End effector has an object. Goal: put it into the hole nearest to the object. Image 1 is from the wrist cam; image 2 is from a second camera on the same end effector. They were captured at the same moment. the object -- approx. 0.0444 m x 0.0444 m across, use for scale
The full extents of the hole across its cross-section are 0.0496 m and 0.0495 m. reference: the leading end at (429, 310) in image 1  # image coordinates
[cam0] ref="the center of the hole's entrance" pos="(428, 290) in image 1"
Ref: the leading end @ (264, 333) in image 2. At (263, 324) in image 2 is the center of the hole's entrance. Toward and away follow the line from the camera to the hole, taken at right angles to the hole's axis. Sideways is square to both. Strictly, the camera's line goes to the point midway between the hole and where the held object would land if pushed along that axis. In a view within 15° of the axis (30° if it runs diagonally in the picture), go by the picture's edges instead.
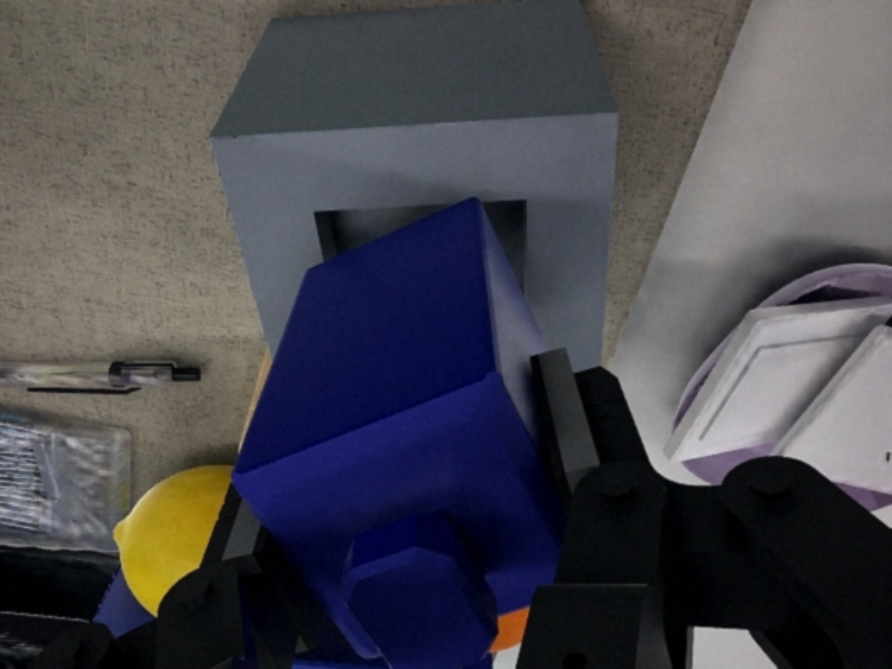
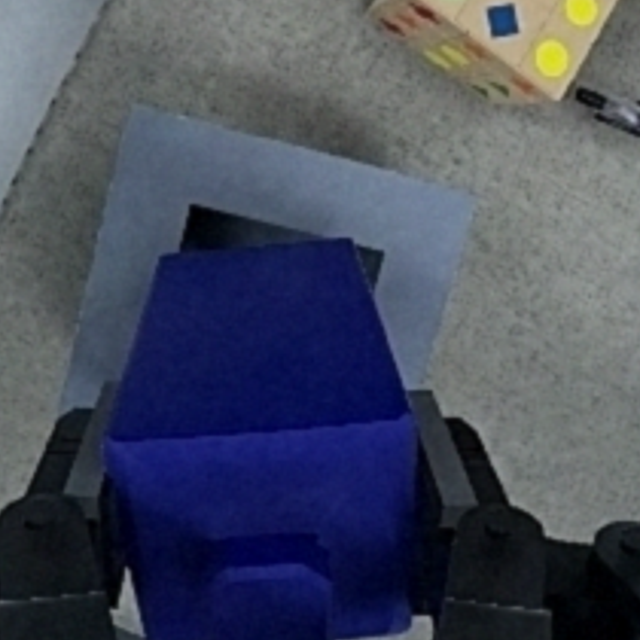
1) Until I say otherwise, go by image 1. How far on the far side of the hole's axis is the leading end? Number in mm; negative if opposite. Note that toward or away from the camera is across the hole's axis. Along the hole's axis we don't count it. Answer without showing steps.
0
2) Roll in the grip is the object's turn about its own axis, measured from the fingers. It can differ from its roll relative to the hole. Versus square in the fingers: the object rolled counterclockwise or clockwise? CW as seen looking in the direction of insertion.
counterclockwise
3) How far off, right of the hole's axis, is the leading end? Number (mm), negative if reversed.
1
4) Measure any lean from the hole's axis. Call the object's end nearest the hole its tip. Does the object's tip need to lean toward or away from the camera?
It needs to lean toward the camera.
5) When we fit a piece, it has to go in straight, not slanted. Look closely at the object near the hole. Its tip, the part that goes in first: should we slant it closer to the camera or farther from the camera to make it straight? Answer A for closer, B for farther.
A
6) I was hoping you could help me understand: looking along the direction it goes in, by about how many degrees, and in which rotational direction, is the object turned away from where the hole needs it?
21° counterclockwise
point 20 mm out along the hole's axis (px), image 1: (425, 343)
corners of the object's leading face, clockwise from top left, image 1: (303, 269), (477, 192), (549, 349), (388, 412)
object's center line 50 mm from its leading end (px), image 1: (426, 430)
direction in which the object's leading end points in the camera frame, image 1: [0.00, -0.47, 0.88]
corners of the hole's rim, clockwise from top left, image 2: (189, 202), (386, 251), (331, 436), (141, 394)
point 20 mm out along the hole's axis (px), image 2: (272, 346)
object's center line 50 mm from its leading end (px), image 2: (267, 451)
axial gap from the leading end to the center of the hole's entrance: 8 mm
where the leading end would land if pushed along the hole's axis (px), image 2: (261, 324)
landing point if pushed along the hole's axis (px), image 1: (430, 290)
